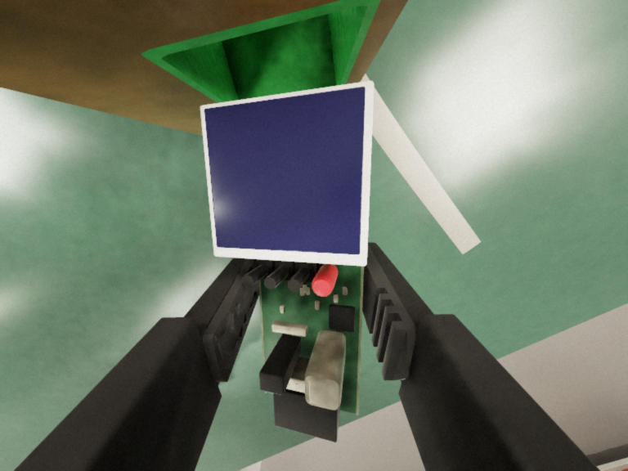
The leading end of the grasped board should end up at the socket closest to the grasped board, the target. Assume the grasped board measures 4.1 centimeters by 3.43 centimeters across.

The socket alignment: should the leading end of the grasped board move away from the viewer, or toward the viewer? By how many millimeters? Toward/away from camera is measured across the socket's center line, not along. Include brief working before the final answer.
Leading end at (306, 131), socket at (280, 81)
Gap along the axis ≈ 14.4 mm
Pushed straight in, it lands at (294, 69)
Its miss has a component of 8.4 px toward the viewer
Scale that way ≈ 1.62 px/mm
Offset = 8.4 / 1.62 = 5.2 mm
So: 5.2 mm away
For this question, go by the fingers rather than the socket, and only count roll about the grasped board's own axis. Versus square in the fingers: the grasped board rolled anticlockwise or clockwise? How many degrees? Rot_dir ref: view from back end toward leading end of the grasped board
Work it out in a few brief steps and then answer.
Across its leading end, its midline runs from (251, 136) to (369, 125)
Square in the fingers, that would run from (245, 131) to (366, 131)
So it's rolled about 14° anticlockwise
So: 14 degrees anticlockwise
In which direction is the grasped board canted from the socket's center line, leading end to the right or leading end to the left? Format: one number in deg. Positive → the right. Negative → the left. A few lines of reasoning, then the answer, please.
Leading end at (306, 131)
50 mm back along its center line: (308, 296)
If it were straight, that would be at (333, 279)
The difference has a component of 26.9 px to the left
At about 2.86 px/mm, that's 26.9 / 2.86 = 9.4 mm
Its back end leans asin(9.4 / 50) = 11° that way, so its leading end points to the right
So: 11
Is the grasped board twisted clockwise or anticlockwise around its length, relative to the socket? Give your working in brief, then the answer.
Across its leading end, its midline runs from (251, 136) to (369, 125)
Matched to the socket, that would run from (245, 132) to (367, 130)
So it's rolled about 13° anticlockwise
So: Anticlockwise
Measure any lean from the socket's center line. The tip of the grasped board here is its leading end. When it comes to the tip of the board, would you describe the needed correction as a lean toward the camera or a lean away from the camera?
Toward
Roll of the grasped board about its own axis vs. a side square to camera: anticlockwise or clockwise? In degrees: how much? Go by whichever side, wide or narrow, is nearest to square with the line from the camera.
15 degrees anticlockwise
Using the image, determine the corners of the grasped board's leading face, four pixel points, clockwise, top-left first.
(197, 103), (374, 77), (366, 147), (278, 153)
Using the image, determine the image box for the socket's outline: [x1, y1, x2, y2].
[158, 3, 368, 114]
